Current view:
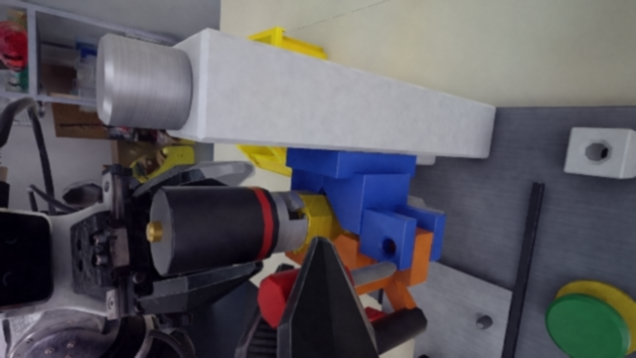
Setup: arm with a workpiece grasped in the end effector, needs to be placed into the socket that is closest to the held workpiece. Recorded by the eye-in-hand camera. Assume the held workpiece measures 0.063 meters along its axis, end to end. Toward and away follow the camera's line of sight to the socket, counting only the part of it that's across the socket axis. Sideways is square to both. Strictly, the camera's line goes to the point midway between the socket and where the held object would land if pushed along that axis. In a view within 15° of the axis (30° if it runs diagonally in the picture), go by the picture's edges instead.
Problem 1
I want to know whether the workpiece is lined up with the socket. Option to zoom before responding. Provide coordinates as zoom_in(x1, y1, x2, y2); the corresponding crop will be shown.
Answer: zoom_in(330, 220, 430, 320)
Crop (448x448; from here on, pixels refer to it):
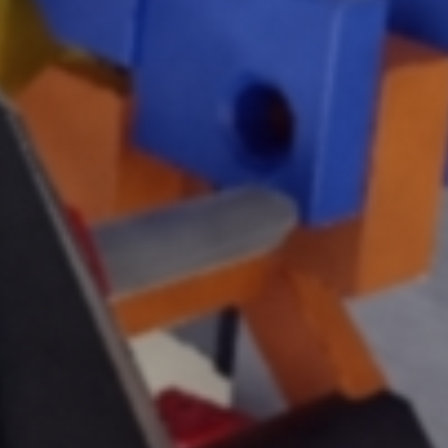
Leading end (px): (288, 209)
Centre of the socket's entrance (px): (255, 122)
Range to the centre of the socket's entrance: 15.3 cm
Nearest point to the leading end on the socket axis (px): (248, 124)
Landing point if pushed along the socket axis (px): (295, 207)
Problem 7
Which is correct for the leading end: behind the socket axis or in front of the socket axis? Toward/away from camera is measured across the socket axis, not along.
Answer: In front
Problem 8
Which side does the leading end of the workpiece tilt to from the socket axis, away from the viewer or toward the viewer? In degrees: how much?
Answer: 3.1° away
